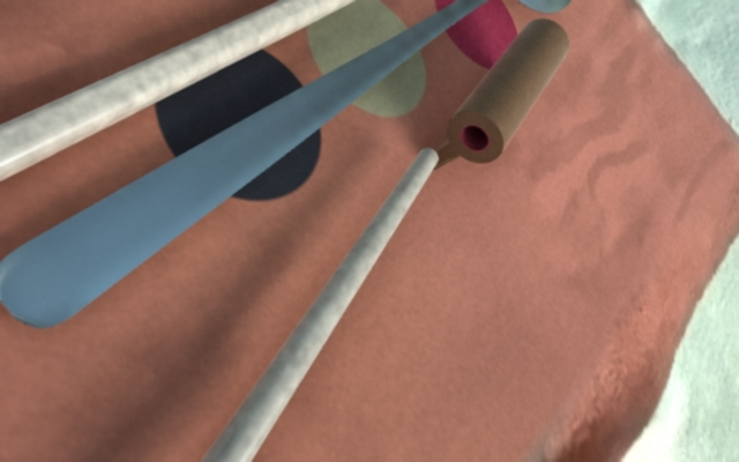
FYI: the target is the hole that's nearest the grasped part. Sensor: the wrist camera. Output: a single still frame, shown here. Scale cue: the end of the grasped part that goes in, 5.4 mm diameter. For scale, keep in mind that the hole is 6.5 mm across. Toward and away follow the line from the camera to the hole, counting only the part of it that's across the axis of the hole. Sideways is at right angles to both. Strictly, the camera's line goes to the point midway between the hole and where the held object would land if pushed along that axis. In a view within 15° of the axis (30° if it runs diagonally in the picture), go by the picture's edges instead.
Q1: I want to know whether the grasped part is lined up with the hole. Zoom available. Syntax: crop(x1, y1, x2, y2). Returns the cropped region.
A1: crop(380, 110, 540, 270)
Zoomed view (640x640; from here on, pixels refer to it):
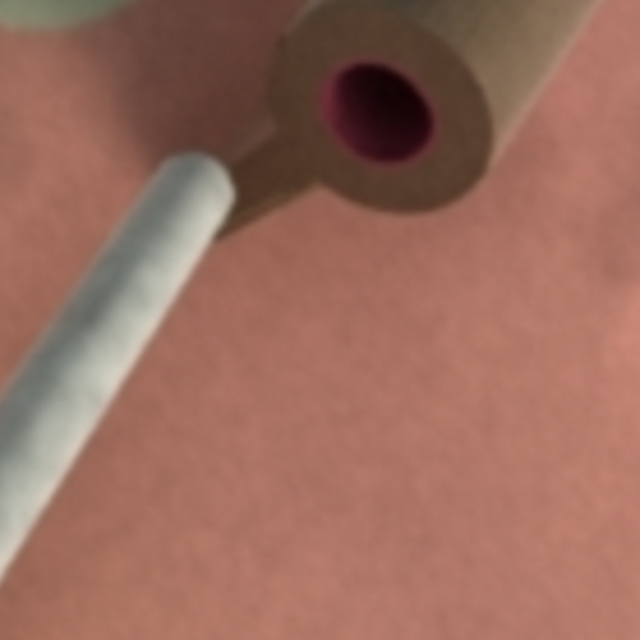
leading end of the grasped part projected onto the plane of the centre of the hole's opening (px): (257,107)
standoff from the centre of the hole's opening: 7.5 mm
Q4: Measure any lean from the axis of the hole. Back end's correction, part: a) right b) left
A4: b
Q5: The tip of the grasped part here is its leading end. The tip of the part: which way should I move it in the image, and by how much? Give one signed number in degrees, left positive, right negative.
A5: -3°
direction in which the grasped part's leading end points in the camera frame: [0.45, -0.66, 0.60]
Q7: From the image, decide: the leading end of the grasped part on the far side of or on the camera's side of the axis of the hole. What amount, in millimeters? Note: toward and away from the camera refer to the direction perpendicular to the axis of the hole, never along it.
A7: 5.1 mm to the far side
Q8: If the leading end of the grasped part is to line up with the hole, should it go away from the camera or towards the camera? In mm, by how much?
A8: 5.1 mm towards
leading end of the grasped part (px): (202,177)
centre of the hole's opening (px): (378,113)
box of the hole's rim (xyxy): [324, 64, 432, 162]
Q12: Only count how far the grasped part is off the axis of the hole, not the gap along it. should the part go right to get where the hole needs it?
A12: yes
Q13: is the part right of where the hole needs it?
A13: no
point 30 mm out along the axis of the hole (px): (144,434)
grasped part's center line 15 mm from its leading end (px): (93,341)
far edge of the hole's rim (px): (350,148)
